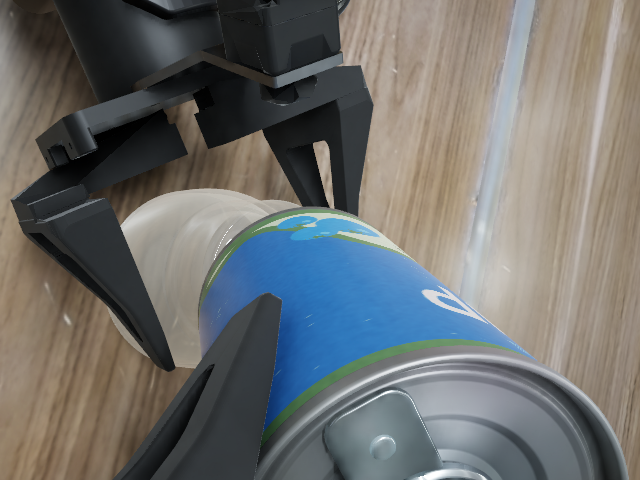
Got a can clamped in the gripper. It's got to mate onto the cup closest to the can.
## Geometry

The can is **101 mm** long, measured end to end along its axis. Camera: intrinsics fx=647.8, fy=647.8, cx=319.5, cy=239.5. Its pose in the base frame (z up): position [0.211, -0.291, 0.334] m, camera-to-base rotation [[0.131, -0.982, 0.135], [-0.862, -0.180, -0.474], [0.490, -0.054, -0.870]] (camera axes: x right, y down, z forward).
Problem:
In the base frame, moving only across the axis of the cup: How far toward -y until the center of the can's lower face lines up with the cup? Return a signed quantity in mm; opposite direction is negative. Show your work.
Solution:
Move toward the bottom of the picture ≈ -11.3 mm, along [-0.99, -0.11, 0.00]
Move away from the viewer ≈ 18.4 mm, along [0.11, -0.99, 0.00]
y: -11.3 × -0.11 + 18.4 × -0.99 = -17.0 mm
Answer: 17.0
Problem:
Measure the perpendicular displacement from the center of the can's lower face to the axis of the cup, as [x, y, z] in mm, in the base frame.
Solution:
[13.2, -17.1, 0.0]
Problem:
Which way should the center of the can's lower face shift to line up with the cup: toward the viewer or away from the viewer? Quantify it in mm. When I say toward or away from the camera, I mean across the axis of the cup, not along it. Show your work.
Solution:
Leading end at (307, 311), cup at (280, 277)
Gap along the axis ≈ 57.5 mm
Pushed straight on, it lands at (234, 305)
Its miss has a component of 44.2 px toward the viewer
Scale that way ≈ 2.4 px/mm
Offset = 44.2 / 2.4 = 18.4 mm
Answer: away, 18.4 mm
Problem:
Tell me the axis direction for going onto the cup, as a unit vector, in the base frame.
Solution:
[0.00, 0.00, -1.00]
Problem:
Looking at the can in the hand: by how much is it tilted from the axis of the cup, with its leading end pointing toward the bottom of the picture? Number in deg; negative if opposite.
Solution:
-19
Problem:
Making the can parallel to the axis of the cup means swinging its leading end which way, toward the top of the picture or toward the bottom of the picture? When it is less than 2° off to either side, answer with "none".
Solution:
down
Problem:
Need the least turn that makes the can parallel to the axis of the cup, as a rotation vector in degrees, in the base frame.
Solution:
[13, 21, 0]
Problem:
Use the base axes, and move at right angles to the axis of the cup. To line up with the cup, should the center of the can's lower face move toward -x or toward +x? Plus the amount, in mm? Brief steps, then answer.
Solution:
Move toward the bottom of the picture ≈ -11.3 mm, along [-0.99, -0.11, 0.00]
Move away from the viewer ≈ 18.4 mm, along [0.11, -0.99, 0.00]
x: -11.3 × -0.99 + 18.4 × 0.11 = 13.2 mm
Answer: +x, 13.2 mm
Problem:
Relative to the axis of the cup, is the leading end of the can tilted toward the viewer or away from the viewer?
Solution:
away
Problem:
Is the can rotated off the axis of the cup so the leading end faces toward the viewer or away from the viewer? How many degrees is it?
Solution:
away, 16°
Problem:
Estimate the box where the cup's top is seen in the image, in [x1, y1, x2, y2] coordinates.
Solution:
[208, 202, 344, 353]
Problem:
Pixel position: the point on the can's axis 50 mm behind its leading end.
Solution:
(350, 391)
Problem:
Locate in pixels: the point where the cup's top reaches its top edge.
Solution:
(283, 201)
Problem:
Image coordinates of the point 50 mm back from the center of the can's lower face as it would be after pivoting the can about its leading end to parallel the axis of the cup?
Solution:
(409, 321)
